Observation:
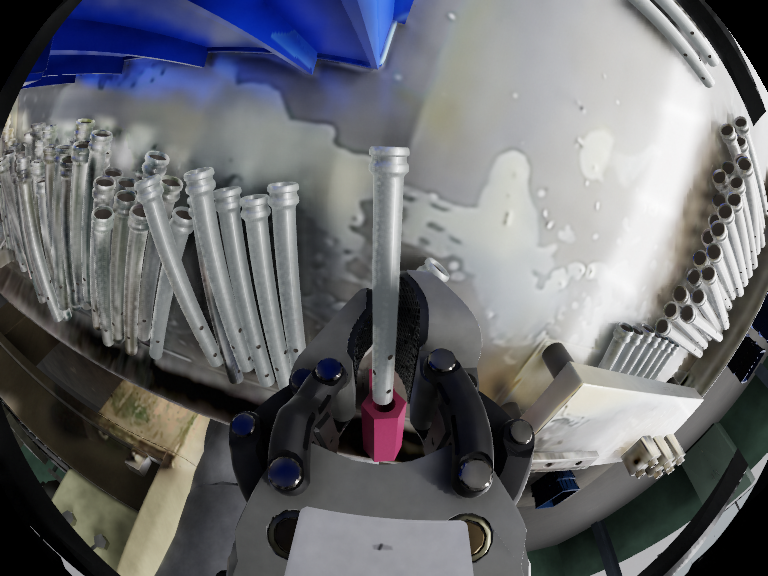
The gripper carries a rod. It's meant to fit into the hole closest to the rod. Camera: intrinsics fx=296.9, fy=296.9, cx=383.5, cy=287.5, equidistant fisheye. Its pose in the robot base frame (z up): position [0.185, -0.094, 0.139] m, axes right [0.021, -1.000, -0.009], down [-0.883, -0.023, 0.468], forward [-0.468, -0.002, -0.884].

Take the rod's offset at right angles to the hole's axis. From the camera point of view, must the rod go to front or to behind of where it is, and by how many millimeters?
To front, 2.1 mm
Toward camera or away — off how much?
2.1 mm away from the camera.
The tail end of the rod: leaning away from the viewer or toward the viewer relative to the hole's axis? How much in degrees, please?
Toward, 0.1°
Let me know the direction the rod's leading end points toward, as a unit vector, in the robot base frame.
[-1.00, 0.00, 0.00]
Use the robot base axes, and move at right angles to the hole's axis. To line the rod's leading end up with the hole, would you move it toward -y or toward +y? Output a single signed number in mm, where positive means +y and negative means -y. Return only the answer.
-0.9
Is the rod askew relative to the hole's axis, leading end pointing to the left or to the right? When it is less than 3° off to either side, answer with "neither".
neither
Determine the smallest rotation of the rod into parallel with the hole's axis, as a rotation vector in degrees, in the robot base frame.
[0, 0, 0]
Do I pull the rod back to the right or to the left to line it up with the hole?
right
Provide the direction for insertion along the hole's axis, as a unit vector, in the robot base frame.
[-1.00, 0.00, 0.00]
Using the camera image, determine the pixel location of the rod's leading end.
x=382, y=398
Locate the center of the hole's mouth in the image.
x=384, y=403
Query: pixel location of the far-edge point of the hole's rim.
x=384, y=394
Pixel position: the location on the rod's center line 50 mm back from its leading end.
x=384, y=326
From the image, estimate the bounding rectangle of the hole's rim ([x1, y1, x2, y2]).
[372, 394, 395, 412]
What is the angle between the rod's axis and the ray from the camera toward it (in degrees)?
40.8°
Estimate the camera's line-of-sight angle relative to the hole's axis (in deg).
39.8°
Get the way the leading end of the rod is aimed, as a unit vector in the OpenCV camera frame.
[-0.02, 0.88, 0.47]
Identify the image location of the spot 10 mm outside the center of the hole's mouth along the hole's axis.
x=384, y=391
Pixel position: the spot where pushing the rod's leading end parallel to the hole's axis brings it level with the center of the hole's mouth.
x=382, y=400
